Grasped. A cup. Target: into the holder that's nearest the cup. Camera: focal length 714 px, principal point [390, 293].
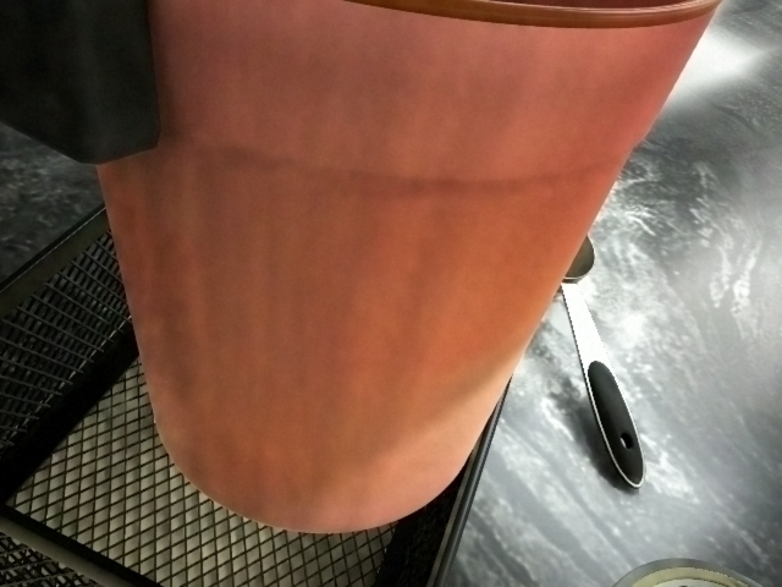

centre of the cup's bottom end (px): [318, 402]
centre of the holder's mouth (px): [274, 331]
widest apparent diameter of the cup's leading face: 311 px
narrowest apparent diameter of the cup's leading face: 232 px
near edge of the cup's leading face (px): [286, 535]
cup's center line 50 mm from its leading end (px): [354, 156]
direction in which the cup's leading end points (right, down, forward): [-0.16, 0.78, 0.61]
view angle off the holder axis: 42 degrees
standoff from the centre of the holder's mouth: 5.1 mm
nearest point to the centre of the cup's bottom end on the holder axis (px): [277, 314]
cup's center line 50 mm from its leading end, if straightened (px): [390, 186]
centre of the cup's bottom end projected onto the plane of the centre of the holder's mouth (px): [313, 418]
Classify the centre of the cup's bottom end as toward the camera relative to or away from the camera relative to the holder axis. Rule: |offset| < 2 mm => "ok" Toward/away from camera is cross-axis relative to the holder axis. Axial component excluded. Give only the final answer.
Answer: toward
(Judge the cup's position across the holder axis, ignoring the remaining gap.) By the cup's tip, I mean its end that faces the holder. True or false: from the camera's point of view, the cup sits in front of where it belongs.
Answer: True
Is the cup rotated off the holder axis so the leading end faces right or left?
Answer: right
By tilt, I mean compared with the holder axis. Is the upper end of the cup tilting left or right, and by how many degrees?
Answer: Left, 7 degrees
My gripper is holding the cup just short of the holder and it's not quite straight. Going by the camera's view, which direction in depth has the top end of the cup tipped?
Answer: Away from the camera
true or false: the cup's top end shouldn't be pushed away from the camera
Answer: true
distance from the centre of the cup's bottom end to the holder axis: 21.9 mm
